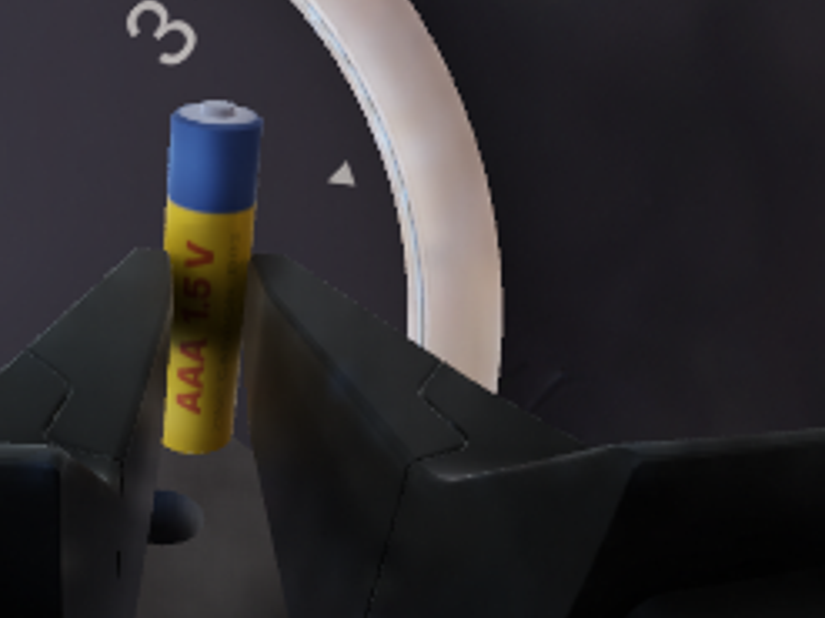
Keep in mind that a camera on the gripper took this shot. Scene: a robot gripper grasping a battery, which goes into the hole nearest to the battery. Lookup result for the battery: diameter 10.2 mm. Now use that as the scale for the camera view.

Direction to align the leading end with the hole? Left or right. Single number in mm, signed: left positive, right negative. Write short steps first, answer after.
Leading end at (192, 434), hole at (160, 516)
Gap along the axis ≈ 6.7 mm
Pushed straight in, it lands at (188, 474)
Its miss has a component of 24.3 px right
Scale that way ≈ 7.65 px/mm
Offset = 24.3 / 7.65 = 3.2 mm
=> 3.2
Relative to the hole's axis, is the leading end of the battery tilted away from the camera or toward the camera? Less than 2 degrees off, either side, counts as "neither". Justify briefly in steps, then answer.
Leading end at (192, 434)
30 mm back along its center line: (209, 222)
If it were straight, that would be at (211, 222)
The difference has a component of 0.6 px toward the camera
At about 3.13 px/mm, that's 0.6 / 3.13 = 0.2 mm
Its rear end leans asin(0.2 / 30) = 0° that way
=> neither
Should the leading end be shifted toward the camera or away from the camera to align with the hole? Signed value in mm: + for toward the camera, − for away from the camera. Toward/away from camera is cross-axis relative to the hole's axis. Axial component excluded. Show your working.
Leading end at (192, 434), hole at (160, 516)
Gap along the axis ≈ 6.7 mm
Pushed straight in, it lands at (188, 474)
Its miss has a component of 43.9 px away from the camera
Scale that way ≈ 4.69 px/mm
Offset = 43.9 / 4.69 = 9.4 mm
=> 9.4
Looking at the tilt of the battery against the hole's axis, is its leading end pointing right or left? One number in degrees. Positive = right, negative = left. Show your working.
Leading end at (192, 434)
30 mm back along its center line: (209, 222)
If it were straight, that would be at (211, 222)
The difference has a component of 2.0 px left
At about 8.55 px/mm, that's 2.0 / 8.55 = 0.2 mm
Its rear end leans asin(0.2 / 30) = 0° that way
=> 0
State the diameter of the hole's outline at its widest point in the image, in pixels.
87
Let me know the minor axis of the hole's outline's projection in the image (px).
55
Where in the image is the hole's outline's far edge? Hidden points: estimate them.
(163, 489)
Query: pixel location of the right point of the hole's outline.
(204, 519)
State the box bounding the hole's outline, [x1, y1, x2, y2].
[117, 489, 204, 544]
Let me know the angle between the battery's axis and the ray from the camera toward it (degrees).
55
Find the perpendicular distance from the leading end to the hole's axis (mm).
9.9
